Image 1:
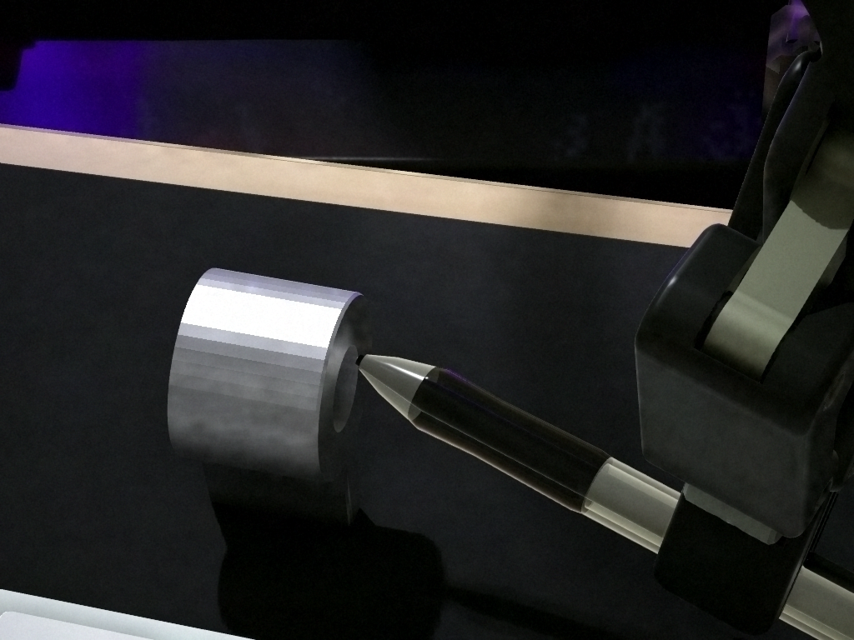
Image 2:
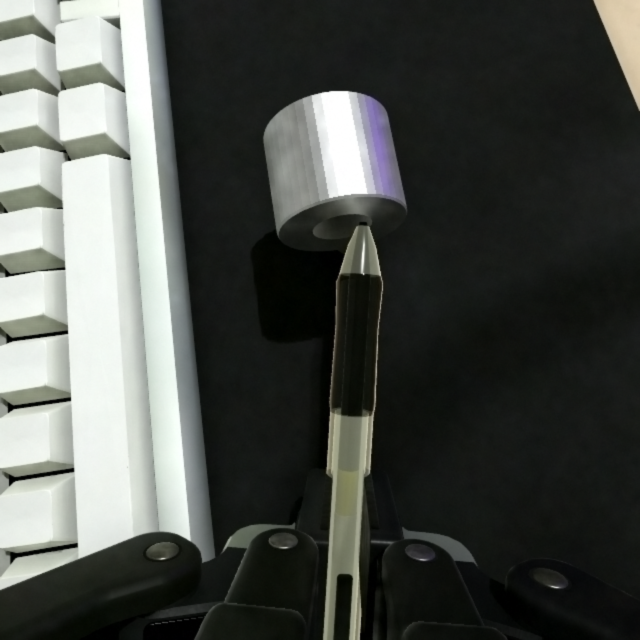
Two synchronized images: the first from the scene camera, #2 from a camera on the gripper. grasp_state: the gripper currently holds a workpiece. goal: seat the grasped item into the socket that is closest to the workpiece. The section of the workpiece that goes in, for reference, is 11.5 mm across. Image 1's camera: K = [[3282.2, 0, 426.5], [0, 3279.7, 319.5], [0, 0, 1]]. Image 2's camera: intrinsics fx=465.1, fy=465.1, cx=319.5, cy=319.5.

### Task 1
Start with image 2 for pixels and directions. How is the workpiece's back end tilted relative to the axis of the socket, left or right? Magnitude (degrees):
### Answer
14 degrees left
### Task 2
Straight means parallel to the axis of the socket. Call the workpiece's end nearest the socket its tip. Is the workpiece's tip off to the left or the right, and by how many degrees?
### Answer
The right, 14°
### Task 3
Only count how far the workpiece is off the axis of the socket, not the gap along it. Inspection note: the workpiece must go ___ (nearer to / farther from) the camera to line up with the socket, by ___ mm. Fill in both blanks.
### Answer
Farther from, 2 mm
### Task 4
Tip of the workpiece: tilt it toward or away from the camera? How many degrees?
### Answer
Away, 11°
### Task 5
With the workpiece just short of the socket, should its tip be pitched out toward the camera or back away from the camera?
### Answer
Back away from the camera
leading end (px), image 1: [355, 358]
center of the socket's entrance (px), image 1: [345, 388]
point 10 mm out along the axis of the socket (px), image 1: [402, 398]
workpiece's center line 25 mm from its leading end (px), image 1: [481, 424]
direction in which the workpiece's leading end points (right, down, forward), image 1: [-0.86, -0.44, 0.26]
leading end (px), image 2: [363, 220]
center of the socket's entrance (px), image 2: [342, 227]
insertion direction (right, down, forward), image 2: [-0.15, -0.97, 0.19]
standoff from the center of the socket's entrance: 0 mm
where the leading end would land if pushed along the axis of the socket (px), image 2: [363, 219]
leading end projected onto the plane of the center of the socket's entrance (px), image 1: [354, 358]
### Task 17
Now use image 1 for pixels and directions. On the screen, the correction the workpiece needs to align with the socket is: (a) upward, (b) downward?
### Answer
(b) downward
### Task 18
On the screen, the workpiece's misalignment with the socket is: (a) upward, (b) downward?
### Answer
(a) upward
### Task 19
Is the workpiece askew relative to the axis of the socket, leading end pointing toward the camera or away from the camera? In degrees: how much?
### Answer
4 degrees away
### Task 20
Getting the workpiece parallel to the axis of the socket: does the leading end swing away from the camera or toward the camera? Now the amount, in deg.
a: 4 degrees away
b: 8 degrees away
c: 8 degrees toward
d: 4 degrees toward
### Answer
d
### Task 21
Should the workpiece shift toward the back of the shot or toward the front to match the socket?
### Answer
Toward the front
